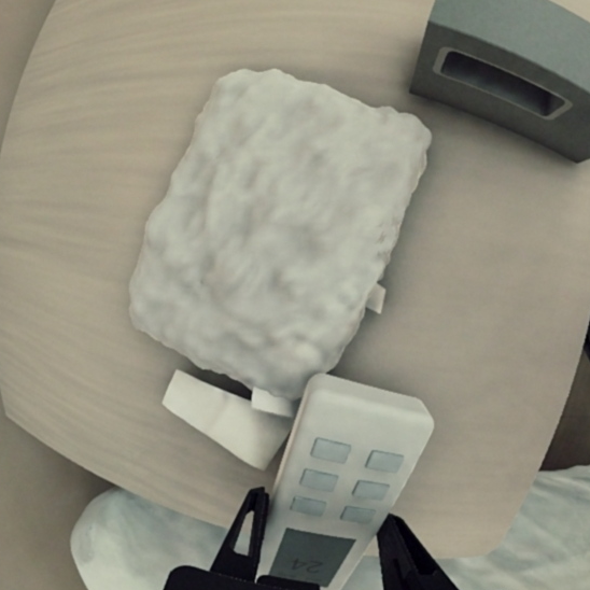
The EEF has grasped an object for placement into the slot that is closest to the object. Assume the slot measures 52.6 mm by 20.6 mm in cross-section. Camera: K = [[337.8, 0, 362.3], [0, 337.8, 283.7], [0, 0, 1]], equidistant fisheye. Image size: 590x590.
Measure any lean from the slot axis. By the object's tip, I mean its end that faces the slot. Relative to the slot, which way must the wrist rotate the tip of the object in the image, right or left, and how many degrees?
Left, 2 degrees

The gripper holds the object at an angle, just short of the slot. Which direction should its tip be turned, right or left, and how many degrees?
Left, 2 degrees

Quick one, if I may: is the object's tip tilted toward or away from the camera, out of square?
Away

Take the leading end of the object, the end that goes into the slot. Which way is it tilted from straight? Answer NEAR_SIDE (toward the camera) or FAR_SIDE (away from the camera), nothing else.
FAR_SIDE

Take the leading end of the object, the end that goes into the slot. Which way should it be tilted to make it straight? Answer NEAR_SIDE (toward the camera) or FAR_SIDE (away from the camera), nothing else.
NEAR_SIDE

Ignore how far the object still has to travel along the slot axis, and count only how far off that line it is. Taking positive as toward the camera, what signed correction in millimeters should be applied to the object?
-7 mm

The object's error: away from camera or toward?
Toward the camera.

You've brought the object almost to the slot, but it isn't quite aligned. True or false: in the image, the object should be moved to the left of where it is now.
False

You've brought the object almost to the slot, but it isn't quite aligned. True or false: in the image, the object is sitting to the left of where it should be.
True

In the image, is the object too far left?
Yes
